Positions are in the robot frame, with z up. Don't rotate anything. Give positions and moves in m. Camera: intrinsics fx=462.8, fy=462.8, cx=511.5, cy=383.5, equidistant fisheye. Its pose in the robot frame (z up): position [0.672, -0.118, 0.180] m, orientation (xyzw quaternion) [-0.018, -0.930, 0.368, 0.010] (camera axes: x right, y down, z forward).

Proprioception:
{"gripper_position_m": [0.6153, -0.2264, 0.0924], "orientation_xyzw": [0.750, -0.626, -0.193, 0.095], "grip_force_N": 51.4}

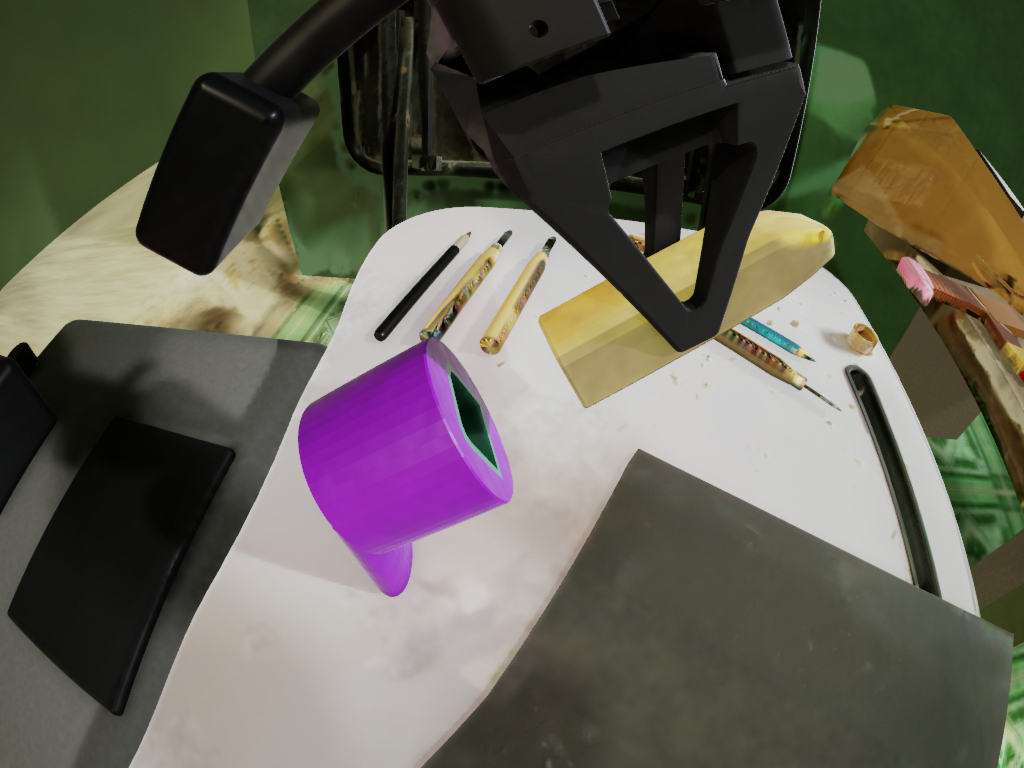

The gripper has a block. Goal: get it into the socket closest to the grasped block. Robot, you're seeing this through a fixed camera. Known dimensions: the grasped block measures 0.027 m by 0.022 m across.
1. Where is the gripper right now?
[0.6153, -0.2264, 0.0924]

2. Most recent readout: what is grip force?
51.4 N
